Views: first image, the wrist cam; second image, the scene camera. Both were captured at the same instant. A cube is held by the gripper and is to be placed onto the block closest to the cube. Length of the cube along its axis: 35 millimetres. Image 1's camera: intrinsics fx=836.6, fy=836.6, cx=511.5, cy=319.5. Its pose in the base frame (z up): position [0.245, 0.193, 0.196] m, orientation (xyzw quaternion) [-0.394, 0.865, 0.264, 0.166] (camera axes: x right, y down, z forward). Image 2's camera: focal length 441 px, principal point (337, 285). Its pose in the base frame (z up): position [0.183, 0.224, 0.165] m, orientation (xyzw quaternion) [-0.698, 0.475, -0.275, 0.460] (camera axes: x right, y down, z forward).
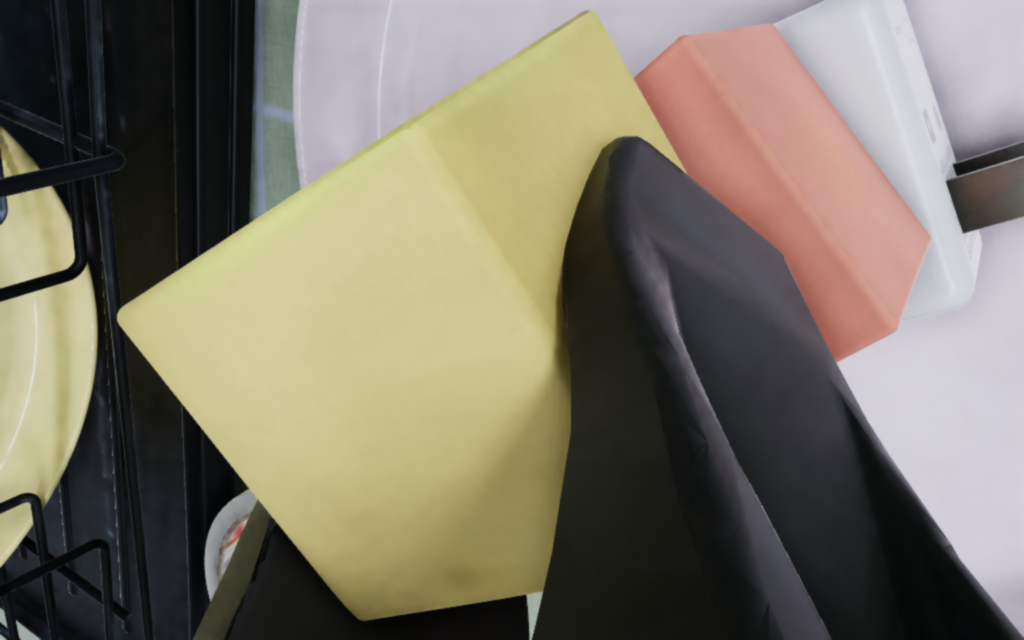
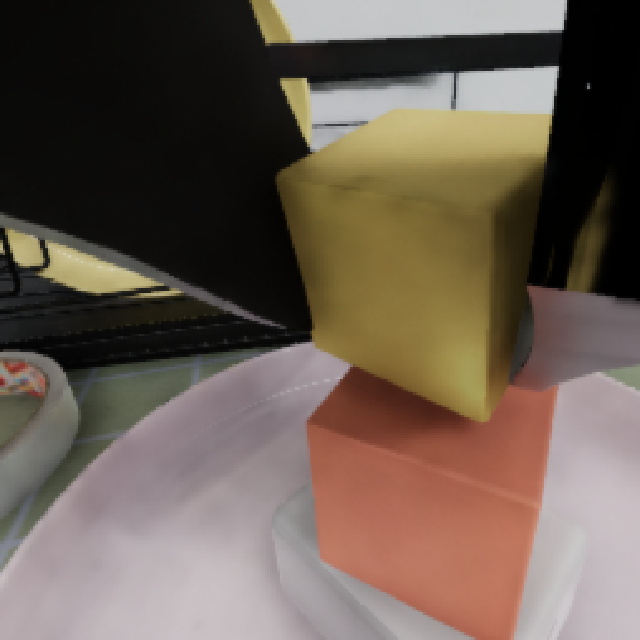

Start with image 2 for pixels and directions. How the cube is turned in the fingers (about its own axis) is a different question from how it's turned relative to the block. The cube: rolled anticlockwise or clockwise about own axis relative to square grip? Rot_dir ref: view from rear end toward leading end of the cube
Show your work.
Across its leading end, its midline runs from (364, 299) to (528, 356)
Square in the fingers, that would run from (356, 309) to (533, 343)
So it's rolled about 11° clockwise
Answer: Clockwise
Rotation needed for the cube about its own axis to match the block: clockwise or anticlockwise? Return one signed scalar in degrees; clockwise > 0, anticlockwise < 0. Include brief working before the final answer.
Across its leading end, its midline runs from (364, 299) to (528, 356)
Matched to the block, that would run from (356, 309) to (533, 343)
So it's rolled about 11° clockwise
Answer: -11
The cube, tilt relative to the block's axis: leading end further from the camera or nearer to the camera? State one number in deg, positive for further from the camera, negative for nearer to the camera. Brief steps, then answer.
If it were straight, the cube would be seen about 60° from end-on
It's seen about 49° from end-on
Its rear end leans 60 - 49 = 11° nearer to the camera, so its leading end points further from the camera
Answer: 11
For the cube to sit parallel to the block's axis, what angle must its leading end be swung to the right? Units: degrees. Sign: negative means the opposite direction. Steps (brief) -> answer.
Leading end at (437, 324)
30 mm back along its center line: (431, 174)
If it were straight, that would be at (445, 163)
The difference has a component of 12.0 px to the left
At about 6.54 px/mm, that's 12.0 / 6.54 = 1.8 mm
Its rear end leans asin(1.8 / 30) = 3° that way, so its leading end points to the right
Answer: -3
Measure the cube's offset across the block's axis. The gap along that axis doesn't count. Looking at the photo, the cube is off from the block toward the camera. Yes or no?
No
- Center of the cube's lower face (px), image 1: (544, 235)
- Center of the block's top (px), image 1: (652, 276)
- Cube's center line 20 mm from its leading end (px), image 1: (462, 330)
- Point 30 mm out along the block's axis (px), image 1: (514, 385)
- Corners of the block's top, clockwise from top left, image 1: (456, 233), (683, 30), (903, 330), (628, 473)
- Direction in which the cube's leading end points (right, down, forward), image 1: [0.38, -0.48, 0.79]
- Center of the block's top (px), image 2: (443, 387)
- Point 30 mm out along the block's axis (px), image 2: (453, 219)
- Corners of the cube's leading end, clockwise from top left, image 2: (312, 348), (406, 260), (561, 300), (485, 429)
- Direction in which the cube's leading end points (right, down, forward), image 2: [0.16, 0.81, 0.57]
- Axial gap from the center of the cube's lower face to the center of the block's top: 6.0 mm
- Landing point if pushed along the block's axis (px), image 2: (435, 351)
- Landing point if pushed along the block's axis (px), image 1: (569, 222)
